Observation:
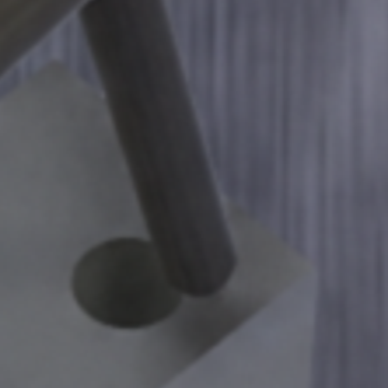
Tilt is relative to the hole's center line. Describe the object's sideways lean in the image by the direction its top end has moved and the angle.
Left, 12°
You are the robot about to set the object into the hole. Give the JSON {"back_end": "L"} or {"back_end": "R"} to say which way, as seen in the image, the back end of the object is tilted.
{"back_end": "L"}
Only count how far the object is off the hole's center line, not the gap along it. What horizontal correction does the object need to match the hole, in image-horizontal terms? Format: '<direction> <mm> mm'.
left 4 mm
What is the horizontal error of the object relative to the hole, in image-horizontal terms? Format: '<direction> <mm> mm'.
right 4 mm
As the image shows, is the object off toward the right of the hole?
Yes
